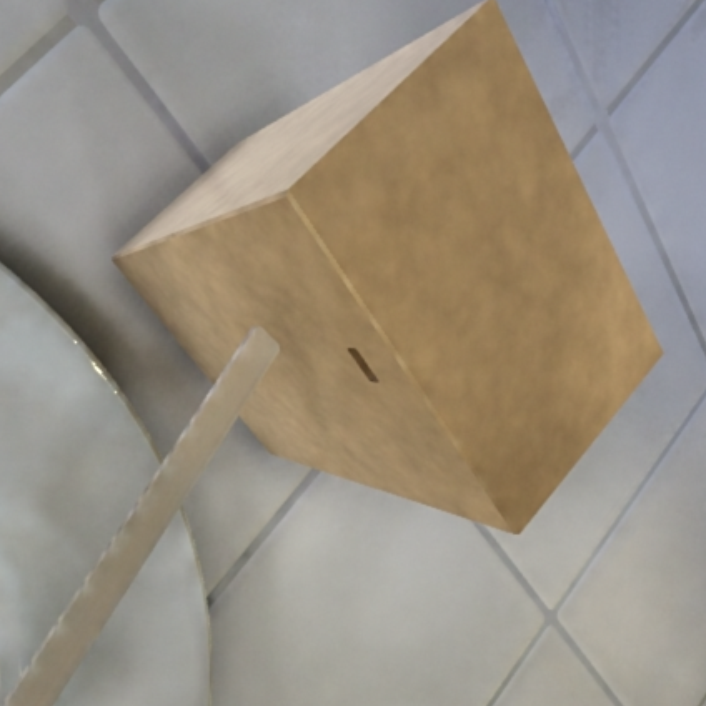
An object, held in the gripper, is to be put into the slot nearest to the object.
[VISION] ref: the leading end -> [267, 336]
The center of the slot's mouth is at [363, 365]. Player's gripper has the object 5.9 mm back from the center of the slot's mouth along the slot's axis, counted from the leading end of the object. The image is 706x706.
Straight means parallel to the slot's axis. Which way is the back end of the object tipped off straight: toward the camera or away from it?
The back end is tipped toward the camera.
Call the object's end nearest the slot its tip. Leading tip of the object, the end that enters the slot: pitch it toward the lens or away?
Toward the lens
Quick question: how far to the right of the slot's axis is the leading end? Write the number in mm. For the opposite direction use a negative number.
-12.4
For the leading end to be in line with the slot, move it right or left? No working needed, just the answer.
Right
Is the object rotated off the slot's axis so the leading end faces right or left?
Left
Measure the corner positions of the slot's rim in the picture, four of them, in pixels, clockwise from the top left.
[346, 347], [355, 348], [380, 382], [370, 381]
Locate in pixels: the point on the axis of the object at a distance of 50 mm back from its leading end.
[57, 654]
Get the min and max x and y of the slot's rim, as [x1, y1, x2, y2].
[346, 347, 380, 382]
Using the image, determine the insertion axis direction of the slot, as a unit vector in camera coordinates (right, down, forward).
[0.69, -0.70, 0.21]
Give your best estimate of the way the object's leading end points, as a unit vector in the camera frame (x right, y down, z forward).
[0.53, -0.79, 0.31]
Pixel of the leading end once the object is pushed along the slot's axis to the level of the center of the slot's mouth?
[295, 309]
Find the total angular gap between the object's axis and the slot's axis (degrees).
11.9°
